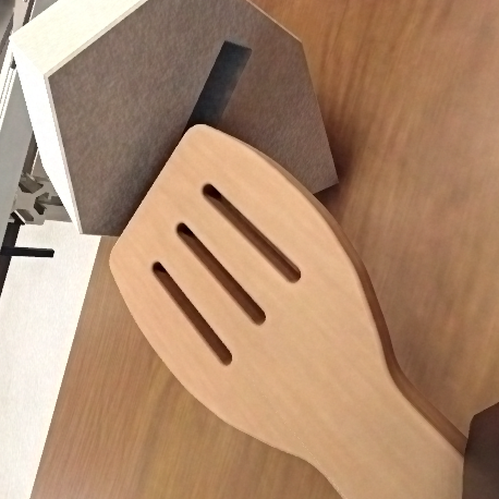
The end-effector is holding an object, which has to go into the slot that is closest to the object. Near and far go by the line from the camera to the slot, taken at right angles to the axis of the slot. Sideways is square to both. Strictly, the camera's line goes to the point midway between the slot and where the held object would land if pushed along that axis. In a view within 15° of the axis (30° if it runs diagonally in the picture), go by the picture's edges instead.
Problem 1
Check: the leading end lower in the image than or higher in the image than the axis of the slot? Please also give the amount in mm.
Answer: lower, 16.4 mm
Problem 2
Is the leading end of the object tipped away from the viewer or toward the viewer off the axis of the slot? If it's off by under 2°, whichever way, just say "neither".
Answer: toward
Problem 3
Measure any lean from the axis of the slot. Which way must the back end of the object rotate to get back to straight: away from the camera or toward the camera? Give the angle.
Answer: Toward the camera, 14°
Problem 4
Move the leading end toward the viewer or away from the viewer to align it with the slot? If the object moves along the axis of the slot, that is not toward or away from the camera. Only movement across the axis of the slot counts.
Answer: away
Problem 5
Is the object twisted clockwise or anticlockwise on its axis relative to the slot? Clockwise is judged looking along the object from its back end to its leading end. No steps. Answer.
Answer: clockwise
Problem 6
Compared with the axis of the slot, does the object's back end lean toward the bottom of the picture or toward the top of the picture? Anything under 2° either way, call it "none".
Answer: down
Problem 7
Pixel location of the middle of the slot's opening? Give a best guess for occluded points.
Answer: (199, 132)
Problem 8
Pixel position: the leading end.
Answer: (157, 193)
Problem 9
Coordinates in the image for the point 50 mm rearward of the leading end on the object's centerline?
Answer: (337, 393)
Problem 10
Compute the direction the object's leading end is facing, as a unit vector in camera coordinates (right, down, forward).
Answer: [-0.64, -0.59, 0.50]
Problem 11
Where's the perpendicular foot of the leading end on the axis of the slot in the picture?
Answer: (209, 139)
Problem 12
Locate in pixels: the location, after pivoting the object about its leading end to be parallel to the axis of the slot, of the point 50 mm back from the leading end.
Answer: (332, 381)
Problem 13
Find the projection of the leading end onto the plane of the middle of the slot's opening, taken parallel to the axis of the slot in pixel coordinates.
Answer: (148, 183)
